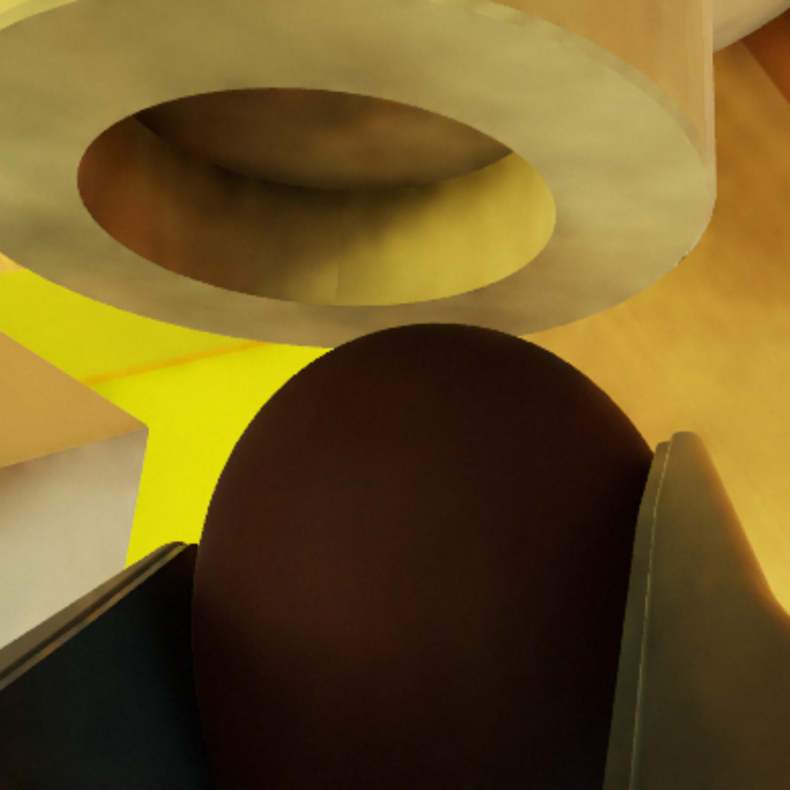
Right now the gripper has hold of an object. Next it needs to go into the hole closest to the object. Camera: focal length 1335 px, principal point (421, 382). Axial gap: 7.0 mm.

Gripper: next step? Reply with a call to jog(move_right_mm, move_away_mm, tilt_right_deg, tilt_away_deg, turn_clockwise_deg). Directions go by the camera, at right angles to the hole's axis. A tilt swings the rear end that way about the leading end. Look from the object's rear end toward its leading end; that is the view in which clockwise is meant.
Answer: jog(-7.5, -4.7, -12, -12, 0)
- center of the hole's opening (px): (318, 214)
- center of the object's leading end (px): (406, 327)
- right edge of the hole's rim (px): (552, 232)
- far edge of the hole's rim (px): (319, 304)
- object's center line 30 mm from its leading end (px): (461, 708)
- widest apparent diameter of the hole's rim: 479 px
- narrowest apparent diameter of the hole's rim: 213 px
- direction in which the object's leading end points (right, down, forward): [-0.14, -0.98, 0.11]
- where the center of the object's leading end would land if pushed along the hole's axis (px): (411, 247)
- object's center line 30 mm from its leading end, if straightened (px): (385, 713)
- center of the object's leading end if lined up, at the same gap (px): (311, 298)
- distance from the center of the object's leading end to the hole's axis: 8.9 mm
